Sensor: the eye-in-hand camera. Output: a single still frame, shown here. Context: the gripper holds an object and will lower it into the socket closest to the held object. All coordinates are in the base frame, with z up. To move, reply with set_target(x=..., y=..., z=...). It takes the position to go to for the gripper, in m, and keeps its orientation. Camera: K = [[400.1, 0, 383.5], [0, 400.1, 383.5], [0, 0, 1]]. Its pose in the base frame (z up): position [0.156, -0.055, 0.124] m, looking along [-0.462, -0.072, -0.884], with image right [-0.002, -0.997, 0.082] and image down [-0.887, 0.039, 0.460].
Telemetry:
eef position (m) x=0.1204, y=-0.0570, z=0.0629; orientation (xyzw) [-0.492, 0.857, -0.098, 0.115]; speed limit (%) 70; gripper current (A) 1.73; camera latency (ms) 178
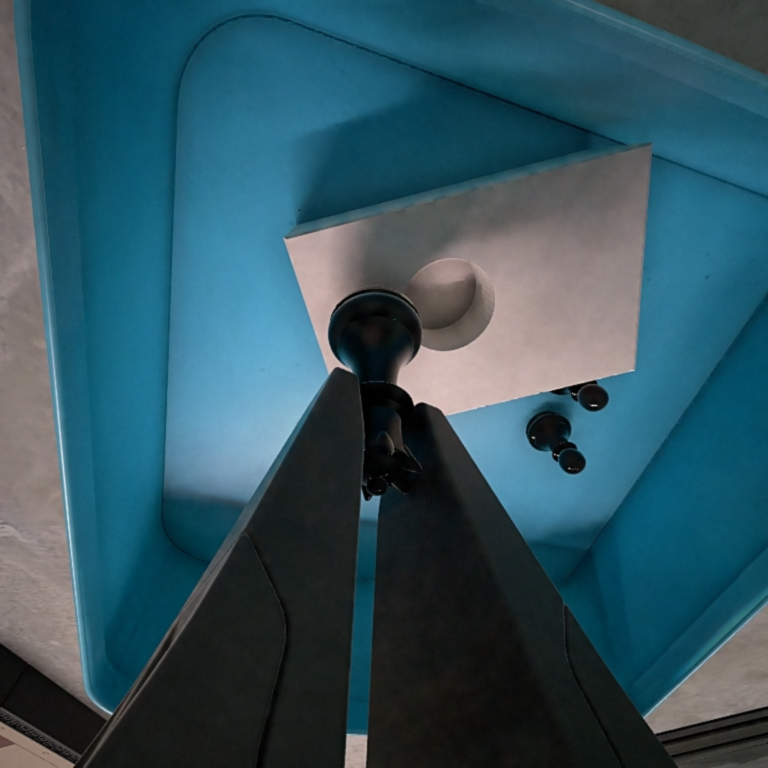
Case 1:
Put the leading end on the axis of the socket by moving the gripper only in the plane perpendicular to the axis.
set_target(x=0.1199, y=-0.0759, z=0.0629)
